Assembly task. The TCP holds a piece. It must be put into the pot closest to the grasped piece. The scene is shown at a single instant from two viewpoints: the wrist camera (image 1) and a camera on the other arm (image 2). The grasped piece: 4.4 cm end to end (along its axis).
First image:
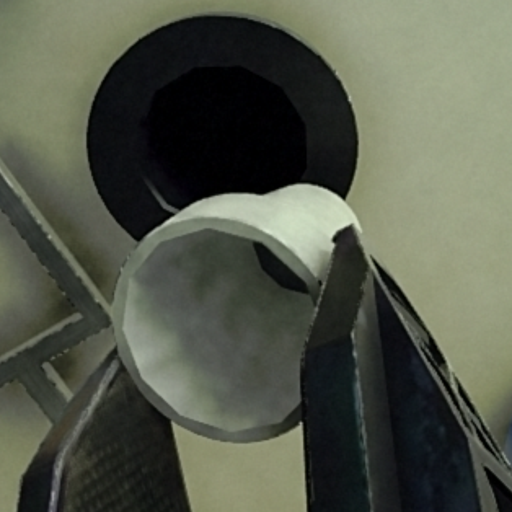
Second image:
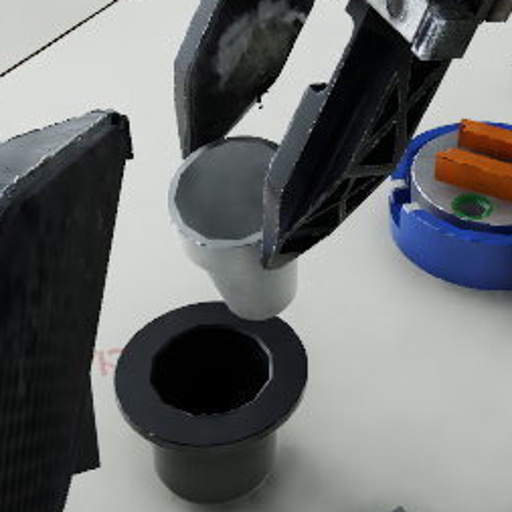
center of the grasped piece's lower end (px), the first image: (306, 240)
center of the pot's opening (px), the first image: (221, 149)
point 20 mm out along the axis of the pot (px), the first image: (214, 188)
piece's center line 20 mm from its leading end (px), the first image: (272, 276)
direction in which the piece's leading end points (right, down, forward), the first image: [0.36, -0.22, 0.90]
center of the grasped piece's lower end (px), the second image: (260, 286)
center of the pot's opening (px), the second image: (211, 367)
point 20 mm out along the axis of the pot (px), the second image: (208, 308)
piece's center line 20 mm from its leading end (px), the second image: (249, 244)
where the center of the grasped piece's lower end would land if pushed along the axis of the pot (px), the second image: (261, 324)
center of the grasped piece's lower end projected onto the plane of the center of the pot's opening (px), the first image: (305, 211)
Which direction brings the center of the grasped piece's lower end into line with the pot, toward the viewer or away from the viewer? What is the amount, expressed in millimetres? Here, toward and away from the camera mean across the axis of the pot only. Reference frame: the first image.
11.5 mm toward
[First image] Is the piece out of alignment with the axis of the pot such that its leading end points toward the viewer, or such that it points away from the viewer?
away
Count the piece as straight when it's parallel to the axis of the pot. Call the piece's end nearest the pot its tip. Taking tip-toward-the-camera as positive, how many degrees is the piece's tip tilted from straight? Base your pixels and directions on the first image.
-6 degrees
